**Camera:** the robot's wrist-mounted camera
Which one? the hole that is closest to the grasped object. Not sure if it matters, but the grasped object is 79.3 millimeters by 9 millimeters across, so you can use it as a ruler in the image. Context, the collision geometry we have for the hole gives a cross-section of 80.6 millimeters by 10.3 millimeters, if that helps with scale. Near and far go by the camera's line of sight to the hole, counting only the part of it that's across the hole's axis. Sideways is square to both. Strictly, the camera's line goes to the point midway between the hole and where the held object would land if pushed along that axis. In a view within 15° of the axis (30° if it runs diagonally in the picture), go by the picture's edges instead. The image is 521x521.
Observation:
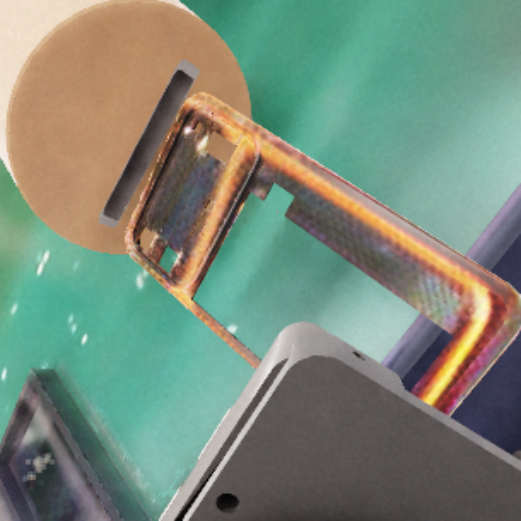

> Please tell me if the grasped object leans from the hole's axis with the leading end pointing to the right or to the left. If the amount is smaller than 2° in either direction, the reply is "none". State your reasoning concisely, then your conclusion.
Leading end at (158, 172)
50 mm back along its center line: (230, 227)
If it were straight, that would be at (210, 234)
The difference has a component of 20.6 px to the right
At about 2.4 px/mm, that's 20.6 / 2.4 = 8.6 mm
Its back end leans asin(8.6 / 50) = 10° that way, so its leading end points to the left
=> left
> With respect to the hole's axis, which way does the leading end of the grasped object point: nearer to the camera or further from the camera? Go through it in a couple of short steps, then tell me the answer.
Leading end at (158, 172)
50 mm back along its center line: (230, 227)
If it were straight, that would be at (210, 234)
The difference has a component of 9.2 px further from the camera
At about 1.76 px/mm, that's 9.2 / 1.76 = 5.2 mm
Its back end leans asin(5.2 / 50) = 6° that way, so its leading end points nearer to the camera
=> nearer
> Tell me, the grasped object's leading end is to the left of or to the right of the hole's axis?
left
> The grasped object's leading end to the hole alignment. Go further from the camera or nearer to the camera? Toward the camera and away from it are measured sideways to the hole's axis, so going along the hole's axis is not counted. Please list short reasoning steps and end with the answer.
Leading end at (158, 172), hole at (145, 150)
Gap along the axis ≈ 28.9 mm
Pushed straight in, it lands at (132, 141)
Its miss has a component of 15.1 px nearer to the camera
Scale that way ≈ 1.93 px/mm
Offset = 15.1 / 1.93 = 7.8 mm
=> further
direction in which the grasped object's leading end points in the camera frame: [-0.70, -0.62, 0.35]
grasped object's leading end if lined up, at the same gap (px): (170, 180)
